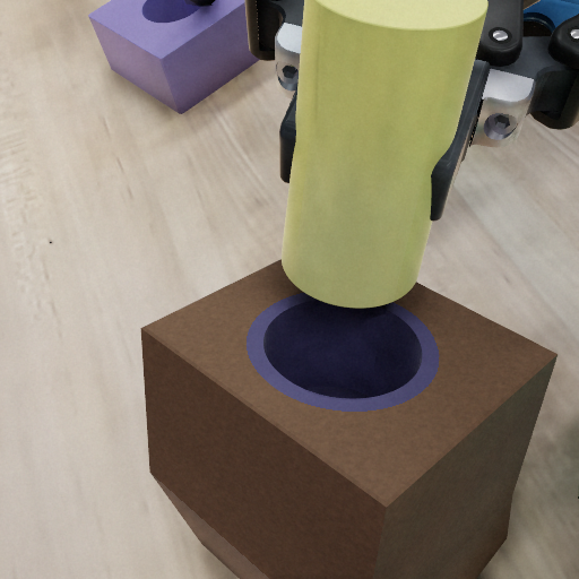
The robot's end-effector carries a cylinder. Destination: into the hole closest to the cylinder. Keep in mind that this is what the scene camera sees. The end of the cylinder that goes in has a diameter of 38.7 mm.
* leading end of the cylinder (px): [349, 261]
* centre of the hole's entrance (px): [343, 344]
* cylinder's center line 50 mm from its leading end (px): [377, 96]
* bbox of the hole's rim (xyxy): [263, 298, 422, 398]
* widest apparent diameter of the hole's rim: 159 px
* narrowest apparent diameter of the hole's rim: 99 px
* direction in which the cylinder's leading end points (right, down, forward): [-0.08, 0.74, 0.67]
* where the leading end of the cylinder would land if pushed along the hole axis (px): [346, 293]
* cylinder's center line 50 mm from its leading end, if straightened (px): [371, 83]

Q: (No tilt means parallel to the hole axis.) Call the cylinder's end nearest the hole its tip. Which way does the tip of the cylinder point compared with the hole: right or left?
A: Left

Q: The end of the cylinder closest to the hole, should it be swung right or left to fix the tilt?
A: It should be swung right.

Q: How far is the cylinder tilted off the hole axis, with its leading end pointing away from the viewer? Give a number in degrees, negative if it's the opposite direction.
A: 8

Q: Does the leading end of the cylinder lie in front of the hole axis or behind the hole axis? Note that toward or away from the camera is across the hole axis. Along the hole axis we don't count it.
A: behind

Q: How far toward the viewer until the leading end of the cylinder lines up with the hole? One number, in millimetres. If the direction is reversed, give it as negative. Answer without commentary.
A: 23.7
